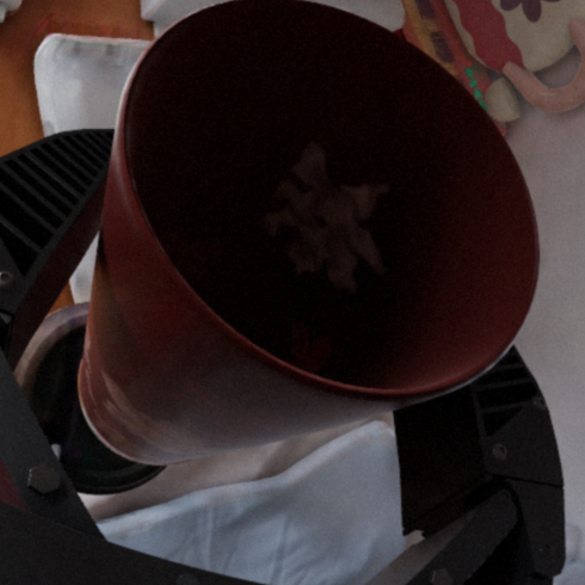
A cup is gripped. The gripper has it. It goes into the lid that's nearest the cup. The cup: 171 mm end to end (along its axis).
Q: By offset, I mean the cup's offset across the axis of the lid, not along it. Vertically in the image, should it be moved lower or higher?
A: Lower
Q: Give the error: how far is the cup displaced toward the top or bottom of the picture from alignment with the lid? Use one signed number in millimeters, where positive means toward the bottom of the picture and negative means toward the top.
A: -6.8 mm
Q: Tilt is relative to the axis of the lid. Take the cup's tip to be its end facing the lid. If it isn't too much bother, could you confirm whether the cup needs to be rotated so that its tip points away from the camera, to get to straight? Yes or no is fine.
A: No
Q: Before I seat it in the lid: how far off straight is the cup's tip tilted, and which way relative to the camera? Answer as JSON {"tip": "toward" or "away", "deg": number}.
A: {"tip": "away", "deg": 14}
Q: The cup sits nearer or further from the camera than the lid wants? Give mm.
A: Further, 11.3 mm.
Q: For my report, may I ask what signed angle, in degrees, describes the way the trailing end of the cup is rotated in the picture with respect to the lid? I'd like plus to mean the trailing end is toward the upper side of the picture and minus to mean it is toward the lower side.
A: +13°
